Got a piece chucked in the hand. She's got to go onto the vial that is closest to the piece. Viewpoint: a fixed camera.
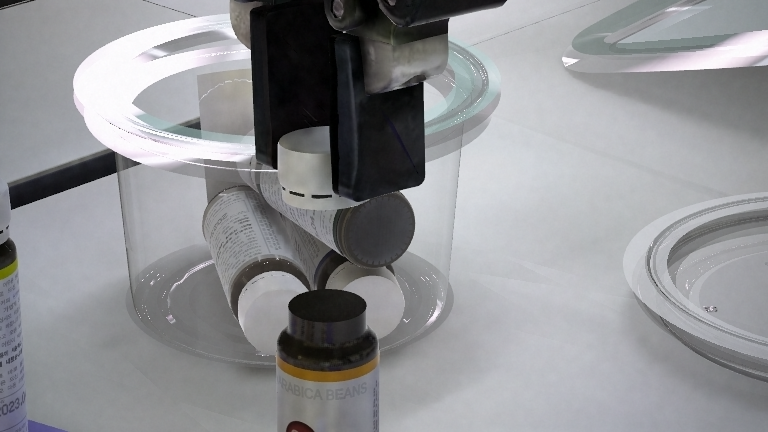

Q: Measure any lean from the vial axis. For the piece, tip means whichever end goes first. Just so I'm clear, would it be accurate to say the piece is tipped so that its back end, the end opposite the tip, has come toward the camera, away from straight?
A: No
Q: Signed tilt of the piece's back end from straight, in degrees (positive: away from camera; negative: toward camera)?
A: +4°
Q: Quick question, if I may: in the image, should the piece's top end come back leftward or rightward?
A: It should come back 2° rightward.
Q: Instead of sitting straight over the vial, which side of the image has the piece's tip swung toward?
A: Right
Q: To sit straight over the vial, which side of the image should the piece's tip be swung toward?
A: Left
